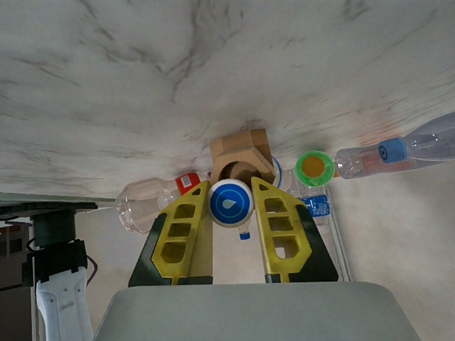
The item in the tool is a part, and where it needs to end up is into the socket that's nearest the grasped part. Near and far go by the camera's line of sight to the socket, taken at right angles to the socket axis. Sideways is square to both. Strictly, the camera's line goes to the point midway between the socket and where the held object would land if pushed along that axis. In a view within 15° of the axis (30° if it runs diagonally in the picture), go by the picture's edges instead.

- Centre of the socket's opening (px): (239, 182)
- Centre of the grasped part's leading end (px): (231, 201)
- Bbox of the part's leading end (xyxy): [208, 178, 253, 224]
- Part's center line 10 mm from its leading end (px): (230, 202)
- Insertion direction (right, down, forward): [0.19, -0.23, 0.95]
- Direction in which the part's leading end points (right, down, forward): [0.07, 0.07, 0.99]
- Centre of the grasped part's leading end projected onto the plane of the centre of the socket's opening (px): (233, 196)

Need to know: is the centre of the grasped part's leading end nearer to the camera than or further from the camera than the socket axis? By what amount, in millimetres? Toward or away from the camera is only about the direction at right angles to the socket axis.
11 mm further

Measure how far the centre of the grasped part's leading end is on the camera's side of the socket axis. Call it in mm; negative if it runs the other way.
-11

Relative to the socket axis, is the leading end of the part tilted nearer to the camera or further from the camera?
Further

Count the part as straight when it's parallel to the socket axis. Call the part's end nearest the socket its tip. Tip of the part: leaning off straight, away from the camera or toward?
Away
